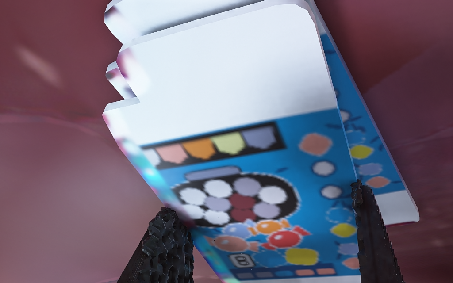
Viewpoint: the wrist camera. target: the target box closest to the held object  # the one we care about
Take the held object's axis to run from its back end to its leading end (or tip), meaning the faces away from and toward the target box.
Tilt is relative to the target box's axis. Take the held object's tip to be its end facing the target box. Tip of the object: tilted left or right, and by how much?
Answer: Right by 2.4°

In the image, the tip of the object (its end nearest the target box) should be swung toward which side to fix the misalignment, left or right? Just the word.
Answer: left

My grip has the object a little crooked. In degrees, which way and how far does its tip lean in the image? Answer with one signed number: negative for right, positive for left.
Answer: -2.4°

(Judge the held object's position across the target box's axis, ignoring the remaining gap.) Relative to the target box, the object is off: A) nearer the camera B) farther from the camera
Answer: B

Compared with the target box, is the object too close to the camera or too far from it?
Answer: Too far

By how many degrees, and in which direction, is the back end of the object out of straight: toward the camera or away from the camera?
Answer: 8.5°, toward the camera

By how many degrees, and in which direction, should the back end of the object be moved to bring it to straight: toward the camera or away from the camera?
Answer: 8.5°, away from the camera

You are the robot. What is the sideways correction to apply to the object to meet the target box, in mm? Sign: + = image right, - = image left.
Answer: +4.3 mm

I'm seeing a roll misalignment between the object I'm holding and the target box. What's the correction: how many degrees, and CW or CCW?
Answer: 8.7° CCW
